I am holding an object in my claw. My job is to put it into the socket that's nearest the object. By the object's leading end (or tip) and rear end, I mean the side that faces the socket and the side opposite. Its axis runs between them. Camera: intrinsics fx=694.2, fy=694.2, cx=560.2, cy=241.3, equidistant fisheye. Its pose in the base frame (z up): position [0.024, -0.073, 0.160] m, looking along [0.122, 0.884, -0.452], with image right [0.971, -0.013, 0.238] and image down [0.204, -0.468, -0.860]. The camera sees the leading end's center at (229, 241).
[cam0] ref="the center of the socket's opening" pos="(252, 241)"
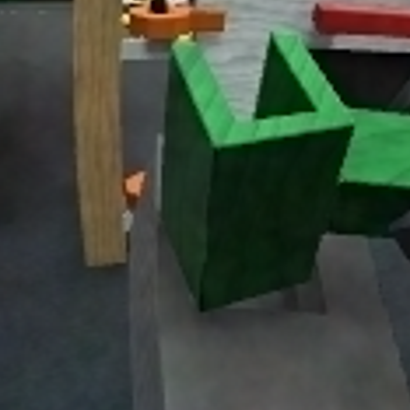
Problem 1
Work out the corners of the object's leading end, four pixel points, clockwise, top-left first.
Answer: (154, 202), (256, 181), (310, 282), (199, 314)

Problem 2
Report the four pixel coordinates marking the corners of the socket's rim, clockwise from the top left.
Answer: (184, 172), (303, 192), (328, 314), (190, 303)

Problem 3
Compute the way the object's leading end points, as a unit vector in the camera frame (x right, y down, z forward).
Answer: [-0.42, 0.64, 0.64]

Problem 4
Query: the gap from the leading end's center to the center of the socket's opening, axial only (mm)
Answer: 4 mm

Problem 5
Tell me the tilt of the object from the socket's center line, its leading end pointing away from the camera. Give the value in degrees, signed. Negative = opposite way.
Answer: 4

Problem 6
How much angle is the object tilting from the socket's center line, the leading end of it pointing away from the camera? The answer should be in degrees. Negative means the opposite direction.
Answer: 4

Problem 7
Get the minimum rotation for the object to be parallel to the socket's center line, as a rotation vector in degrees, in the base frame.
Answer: [-5, 9, 4]

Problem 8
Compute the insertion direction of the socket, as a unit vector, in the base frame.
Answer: [-0.37, 0.17, -0.91]

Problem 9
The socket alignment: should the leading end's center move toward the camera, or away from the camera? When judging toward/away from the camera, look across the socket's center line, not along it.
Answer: Away

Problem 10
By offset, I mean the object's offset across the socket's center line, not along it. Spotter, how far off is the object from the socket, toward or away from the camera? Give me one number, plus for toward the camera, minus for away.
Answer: +6 mm

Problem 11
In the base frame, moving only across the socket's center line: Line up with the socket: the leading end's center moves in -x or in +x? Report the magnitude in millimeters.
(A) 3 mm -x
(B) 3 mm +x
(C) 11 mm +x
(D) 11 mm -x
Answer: B

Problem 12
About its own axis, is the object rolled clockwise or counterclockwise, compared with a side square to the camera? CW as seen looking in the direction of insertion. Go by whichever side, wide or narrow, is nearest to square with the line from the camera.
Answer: Counterclockwise

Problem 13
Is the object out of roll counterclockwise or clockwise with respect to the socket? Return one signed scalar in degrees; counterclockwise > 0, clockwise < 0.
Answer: 16

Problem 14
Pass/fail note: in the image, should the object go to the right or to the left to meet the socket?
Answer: To the right

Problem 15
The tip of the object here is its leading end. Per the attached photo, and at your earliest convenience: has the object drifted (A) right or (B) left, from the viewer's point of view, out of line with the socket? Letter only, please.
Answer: B
